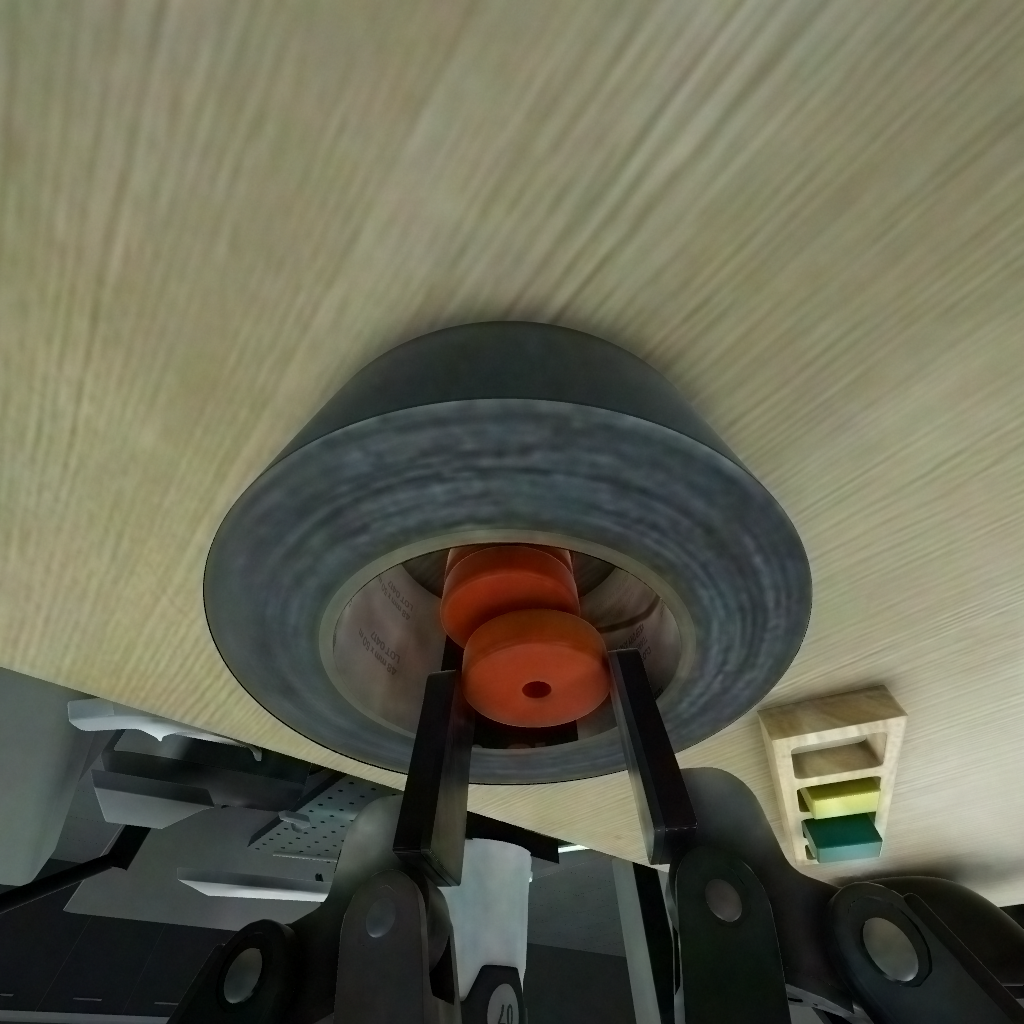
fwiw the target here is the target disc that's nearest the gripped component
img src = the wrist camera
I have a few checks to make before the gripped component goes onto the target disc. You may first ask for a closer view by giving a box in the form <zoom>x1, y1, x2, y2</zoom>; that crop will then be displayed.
<zoom>380, 470, 730, 820</zoom>
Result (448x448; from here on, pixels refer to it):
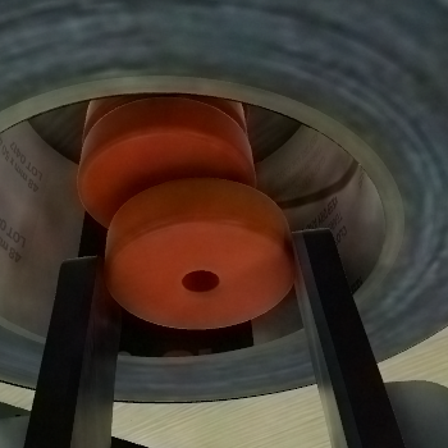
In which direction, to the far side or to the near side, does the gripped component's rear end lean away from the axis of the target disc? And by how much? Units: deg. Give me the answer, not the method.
Near side, 2 degrees
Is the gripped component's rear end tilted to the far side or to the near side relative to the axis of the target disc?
Near side
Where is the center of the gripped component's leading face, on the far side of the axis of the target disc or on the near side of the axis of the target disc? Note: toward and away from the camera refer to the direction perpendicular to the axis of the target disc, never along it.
Far side
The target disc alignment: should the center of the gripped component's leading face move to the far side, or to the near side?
Near side
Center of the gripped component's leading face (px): [197, 235]
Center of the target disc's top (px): [166, 194]
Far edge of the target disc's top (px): [169, 247]
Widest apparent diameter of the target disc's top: 181 px
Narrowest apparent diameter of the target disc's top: 115 px
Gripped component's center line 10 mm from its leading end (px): [200, 280]
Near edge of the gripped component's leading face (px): [197, 173]
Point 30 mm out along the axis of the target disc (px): [165, 347]
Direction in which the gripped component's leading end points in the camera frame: [-0.01, -0.57, 0.82]
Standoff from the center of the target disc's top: 4.6 mm
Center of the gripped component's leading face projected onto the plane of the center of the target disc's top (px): [196, 216]
